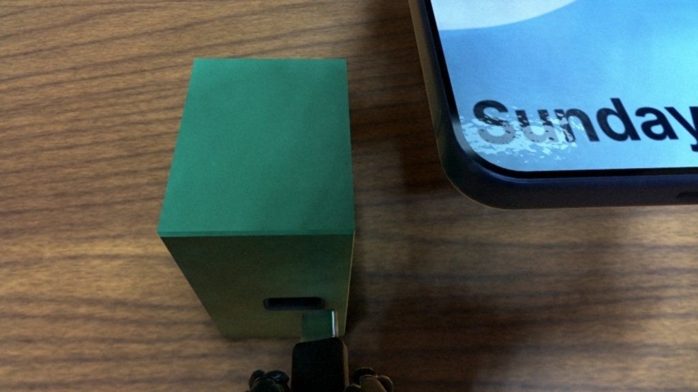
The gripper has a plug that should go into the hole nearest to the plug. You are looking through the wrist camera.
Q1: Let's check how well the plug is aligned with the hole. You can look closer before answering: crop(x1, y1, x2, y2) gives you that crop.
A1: crop(240, 222, 410, 392)
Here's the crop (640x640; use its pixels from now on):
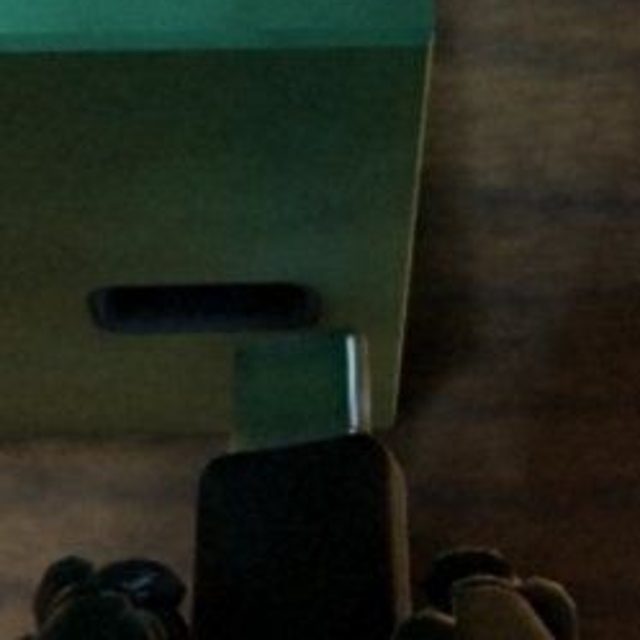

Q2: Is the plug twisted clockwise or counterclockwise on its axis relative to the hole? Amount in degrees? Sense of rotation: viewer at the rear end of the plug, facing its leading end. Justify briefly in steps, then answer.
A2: Across its leading end, its midline runs from [234, 350] to [366, 326]
Matched to the hole, that would run from [231, 340] to [368, 336]
So it's rolled about 17° counterclockwise
=> counterclockwise, 17°

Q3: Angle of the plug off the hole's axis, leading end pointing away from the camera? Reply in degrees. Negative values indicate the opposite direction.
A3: 10

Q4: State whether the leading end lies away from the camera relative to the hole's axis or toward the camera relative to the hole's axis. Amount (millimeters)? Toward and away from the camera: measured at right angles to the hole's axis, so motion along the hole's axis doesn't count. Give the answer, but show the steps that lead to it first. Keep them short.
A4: Leading end at [300, 338], hole at [205, 308]
Gap along the axis ≈ 2.5 mm
Pushed straight in, it lands at [299, 297]
Its miss has a component of 10.1 px toward the camera
Scale that way ≈ 5.96 px/mm
Offset = 10.1 / 5.96 = 1.7 mm
=> toward, 1.7 mm

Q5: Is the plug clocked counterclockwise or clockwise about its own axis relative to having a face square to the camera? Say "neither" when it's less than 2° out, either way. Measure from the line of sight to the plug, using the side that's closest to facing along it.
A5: counterclockwise

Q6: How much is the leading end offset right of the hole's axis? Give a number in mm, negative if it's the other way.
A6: 5.7

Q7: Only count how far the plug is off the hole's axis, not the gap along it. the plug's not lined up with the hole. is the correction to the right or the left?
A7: to the left

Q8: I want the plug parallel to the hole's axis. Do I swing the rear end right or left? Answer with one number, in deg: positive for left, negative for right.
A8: 0

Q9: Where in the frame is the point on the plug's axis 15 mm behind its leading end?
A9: [300, 587]

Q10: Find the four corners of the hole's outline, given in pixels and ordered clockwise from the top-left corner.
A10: [92, 287], [309, 282], [311, 328], [106, 333]

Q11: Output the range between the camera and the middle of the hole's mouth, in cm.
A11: 10.9 cm

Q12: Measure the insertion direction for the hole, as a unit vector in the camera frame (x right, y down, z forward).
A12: [-0.04, -0.83, 0.55]

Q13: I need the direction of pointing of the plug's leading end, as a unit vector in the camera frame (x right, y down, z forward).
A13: [-0.05, -0.72, 0.69]

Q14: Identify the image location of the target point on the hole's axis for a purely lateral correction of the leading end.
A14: [204, 349]

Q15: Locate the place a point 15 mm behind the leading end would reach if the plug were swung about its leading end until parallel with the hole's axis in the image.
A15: [301, 603]

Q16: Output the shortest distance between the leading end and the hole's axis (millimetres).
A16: 5.9 mm
